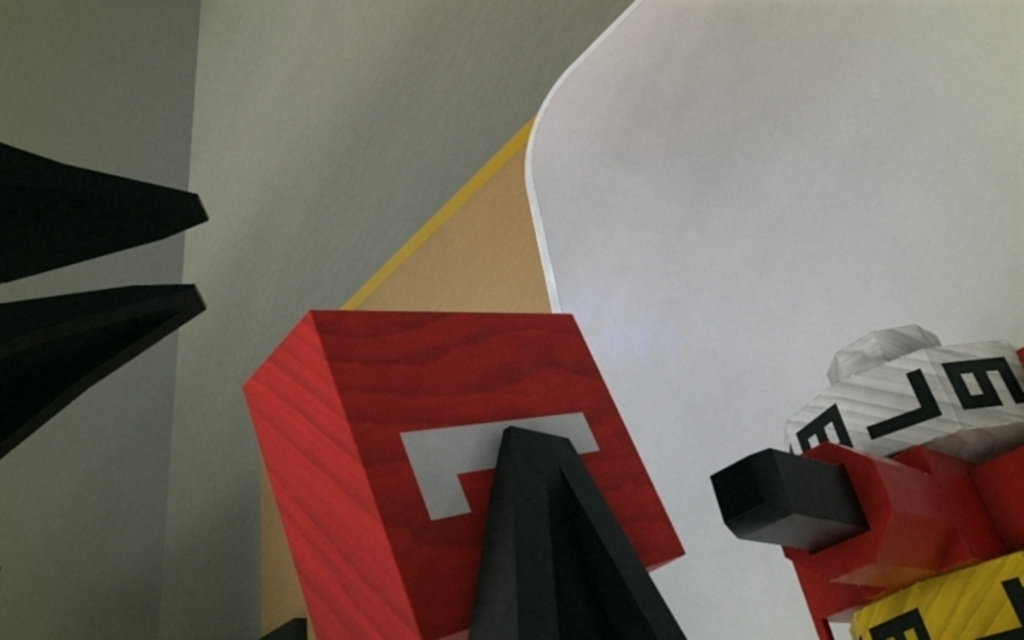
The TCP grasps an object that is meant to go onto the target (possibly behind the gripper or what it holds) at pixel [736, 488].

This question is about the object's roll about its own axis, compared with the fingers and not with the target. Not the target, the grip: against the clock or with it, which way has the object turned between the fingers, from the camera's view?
against

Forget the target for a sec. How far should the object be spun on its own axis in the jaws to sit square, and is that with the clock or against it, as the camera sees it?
5 degrees with the clock

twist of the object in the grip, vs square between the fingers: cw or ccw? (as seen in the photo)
ccw

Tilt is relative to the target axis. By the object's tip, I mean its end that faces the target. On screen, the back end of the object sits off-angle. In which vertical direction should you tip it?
Up

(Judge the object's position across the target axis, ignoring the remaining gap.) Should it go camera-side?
Yes.

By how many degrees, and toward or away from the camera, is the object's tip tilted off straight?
8 degrees, away from the camera.

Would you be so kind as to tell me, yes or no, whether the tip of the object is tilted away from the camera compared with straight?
Yes

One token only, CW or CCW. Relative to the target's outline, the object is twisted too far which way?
CCW

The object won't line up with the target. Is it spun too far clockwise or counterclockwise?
It's spun 6° too far counterclockwise.

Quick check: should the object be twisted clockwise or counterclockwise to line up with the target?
clockwise
